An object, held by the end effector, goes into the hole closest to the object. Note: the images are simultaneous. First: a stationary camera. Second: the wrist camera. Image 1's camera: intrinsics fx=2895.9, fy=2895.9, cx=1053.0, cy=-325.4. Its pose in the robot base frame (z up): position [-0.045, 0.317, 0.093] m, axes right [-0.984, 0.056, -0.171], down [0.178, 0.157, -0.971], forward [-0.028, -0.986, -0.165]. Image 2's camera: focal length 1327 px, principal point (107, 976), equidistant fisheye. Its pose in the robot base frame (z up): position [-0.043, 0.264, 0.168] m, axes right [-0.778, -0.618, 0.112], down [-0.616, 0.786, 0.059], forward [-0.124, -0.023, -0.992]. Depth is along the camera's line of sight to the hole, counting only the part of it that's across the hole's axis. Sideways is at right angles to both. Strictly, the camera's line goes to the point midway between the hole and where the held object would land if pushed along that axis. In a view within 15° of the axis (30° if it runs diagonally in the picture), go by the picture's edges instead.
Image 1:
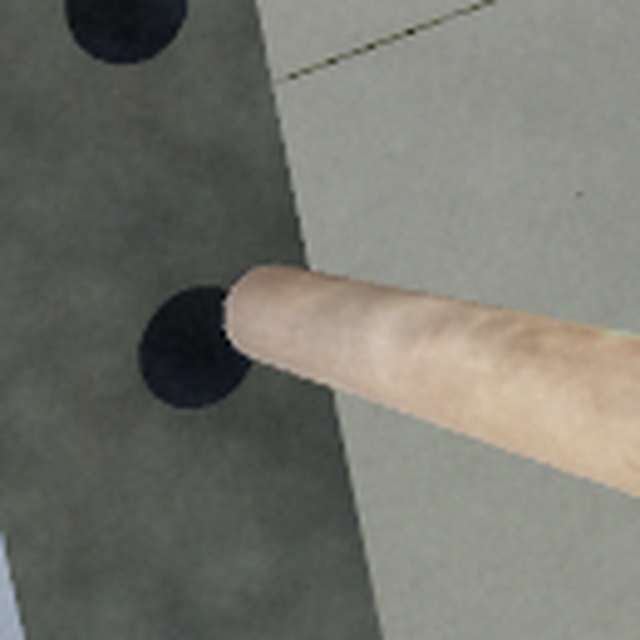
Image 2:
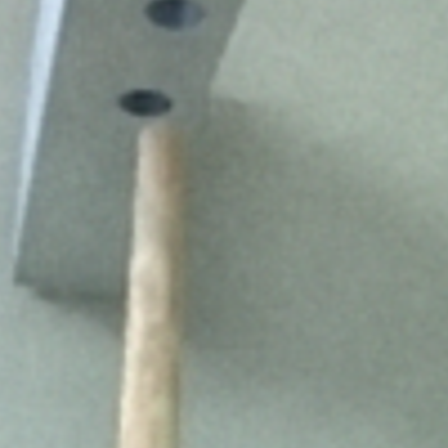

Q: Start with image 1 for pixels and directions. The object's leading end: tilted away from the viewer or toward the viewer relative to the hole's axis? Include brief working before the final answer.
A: Leading end at (266, 311)
20 mm back along its center line: (457, 362)
If it were straight, that would be at (469, 413)
The difference has a component of 33.2 px toward the viewer
At about 22.07 px/mm, that's 33.2 / 22.07 = 1.5 mm
Its rear end leans asin(1.5 / 20) = 4° that way, so its leading end points away from the viewer
So: Away
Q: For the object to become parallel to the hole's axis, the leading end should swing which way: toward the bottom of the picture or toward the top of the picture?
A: Up
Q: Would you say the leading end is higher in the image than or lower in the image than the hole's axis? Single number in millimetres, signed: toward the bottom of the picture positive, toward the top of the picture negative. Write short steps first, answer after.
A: Leading end at (266, 311), hole at (198, 347)
Gap along the axis ≈ 5.3 mm
Pushed straight in, it lands at (220, 288)
Its miss has a component of 62.7 px toward the top of the picture
Scale that way ≈ 22.87 px/mm
Offset = 62.7 / 22.87 = 2.7 mm
So: -2.7
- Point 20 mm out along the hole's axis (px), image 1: (385, 451)
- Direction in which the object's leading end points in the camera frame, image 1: [-0.59, 0.08, 0.80]
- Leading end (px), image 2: (161, 134)
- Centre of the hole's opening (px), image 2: (145, 103)
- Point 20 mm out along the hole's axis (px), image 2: (135, 263)
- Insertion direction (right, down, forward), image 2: [0.06, -1.00, -0.05]
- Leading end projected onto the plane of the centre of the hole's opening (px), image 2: (164, 93)
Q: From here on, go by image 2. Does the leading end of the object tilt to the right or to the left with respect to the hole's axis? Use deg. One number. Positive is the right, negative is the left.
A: -1
